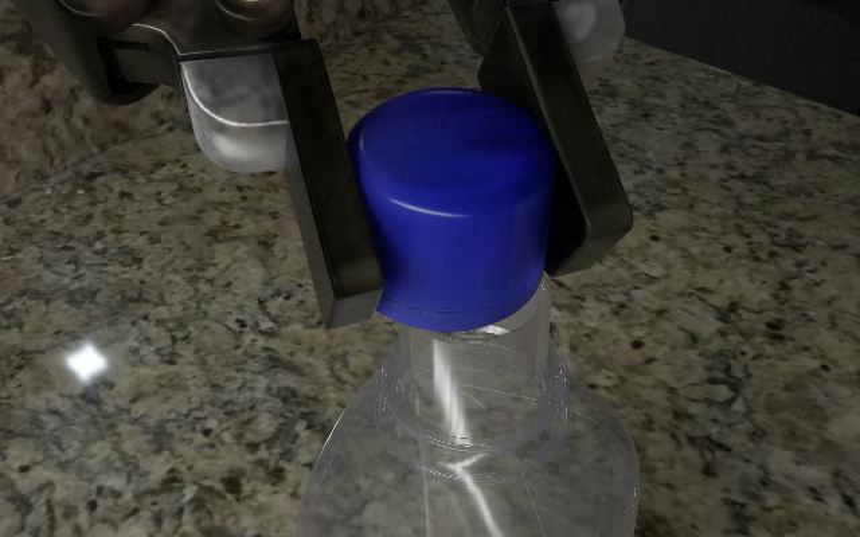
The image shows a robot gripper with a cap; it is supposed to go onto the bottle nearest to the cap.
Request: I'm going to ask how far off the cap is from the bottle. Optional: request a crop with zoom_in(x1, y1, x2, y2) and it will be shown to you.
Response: zoom_in(280, 40, 630, 390)
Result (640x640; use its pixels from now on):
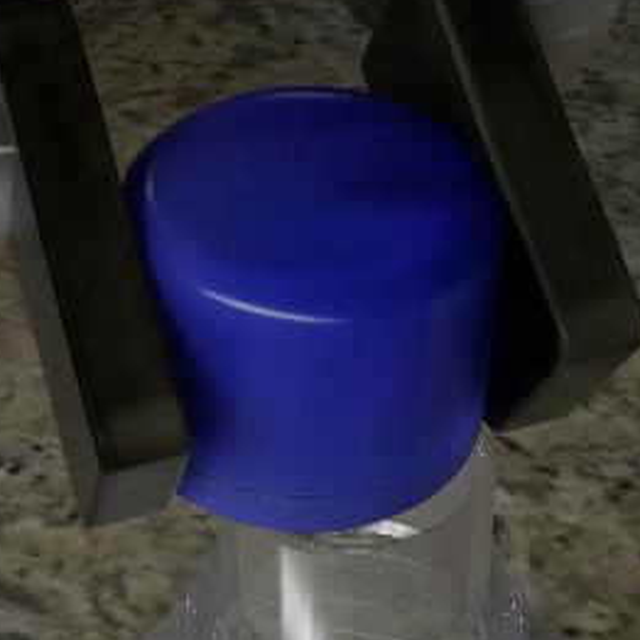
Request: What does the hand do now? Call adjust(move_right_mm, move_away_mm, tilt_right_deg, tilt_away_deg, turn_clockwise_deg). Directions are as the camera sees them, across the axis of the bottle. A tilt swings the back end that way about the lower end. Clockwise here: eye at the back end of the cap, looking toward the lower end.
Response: adjust(4.6, 1.4, -2, 6, 0)
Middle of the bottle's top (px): (355, 460)
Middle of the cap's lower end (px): (302, 399)
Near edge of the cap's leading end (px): (299, 535)
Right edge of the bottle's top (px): (498, 460)
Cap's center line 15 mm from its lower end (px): (307, 264)
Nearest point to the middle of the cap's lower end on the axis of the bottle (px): (356, 389)
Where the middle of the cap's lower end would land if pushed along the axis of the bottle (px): (303, 471)
